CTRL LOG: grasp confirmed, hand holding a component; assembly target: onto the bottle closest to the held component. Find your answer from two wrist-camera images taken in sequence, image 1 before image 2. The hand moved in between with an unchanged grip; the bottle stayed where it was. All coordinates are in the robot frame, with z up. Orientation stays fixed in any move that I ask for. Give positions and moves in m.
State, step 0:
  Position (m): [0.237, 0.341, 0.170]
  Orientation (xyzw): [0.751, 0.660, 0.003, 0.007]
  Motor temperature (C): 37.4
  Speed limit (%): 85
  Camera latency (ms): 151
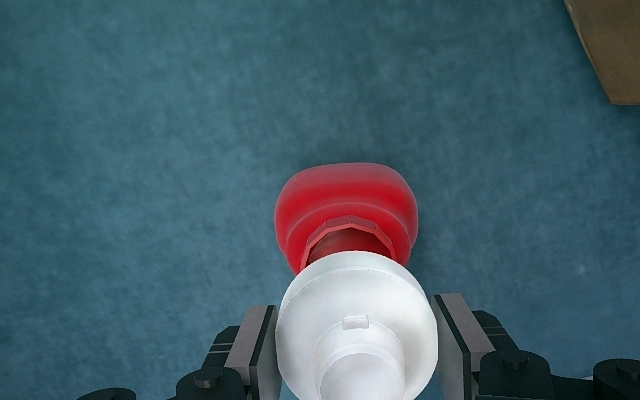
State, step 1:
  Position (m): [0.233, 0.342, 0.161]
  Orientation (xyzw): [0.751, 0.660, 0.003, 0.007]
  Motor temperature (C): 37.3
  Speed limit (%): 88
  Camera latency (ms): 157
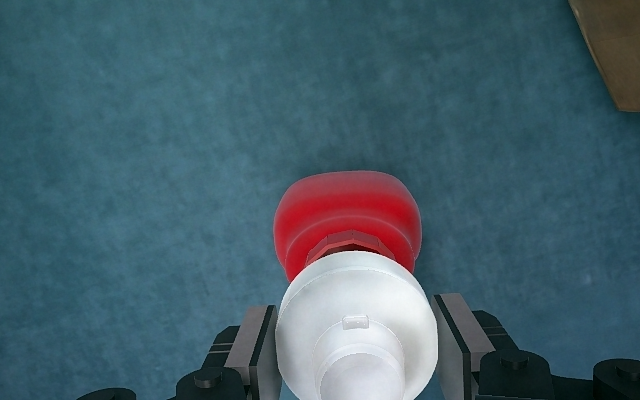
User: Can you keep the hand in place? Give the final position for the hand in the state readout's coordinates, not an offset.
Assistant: [0.233, 0.342, 0.161]
